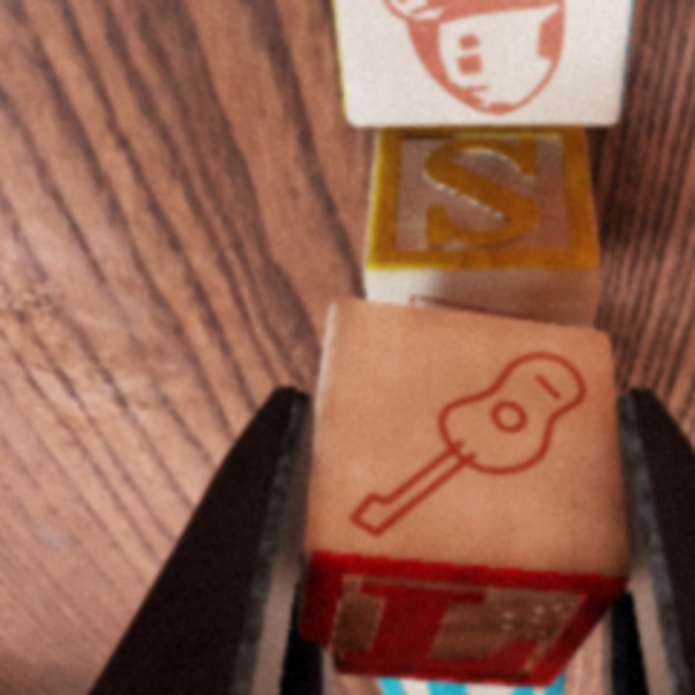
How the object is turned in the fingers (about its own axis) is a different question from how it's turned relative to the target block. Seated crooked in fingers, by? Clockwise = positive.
+12°

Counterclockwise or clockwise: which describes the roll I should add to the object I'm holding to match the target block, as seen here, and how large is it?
Counterclockwise, 12°.

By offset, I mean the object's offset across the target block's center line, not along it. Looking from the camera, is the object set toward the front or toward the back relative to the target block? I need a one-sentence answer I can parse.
It is set toward the front.

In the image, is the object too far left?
Yes
